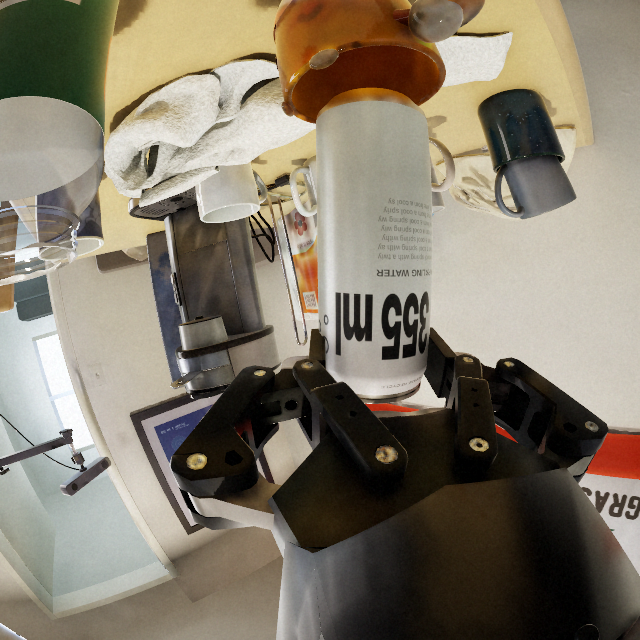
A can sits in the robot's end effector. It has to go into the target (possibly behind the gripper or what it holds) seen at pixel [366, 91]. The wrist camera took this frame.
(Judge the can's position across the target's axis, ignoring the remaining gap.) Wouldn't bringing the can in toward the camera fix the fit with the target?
Yes
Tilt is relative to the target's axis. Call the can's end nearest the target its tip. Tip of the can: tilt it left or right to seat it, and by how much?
Left by 12°
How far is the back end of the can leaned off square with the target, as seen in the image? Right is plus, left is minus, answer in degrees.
-12°
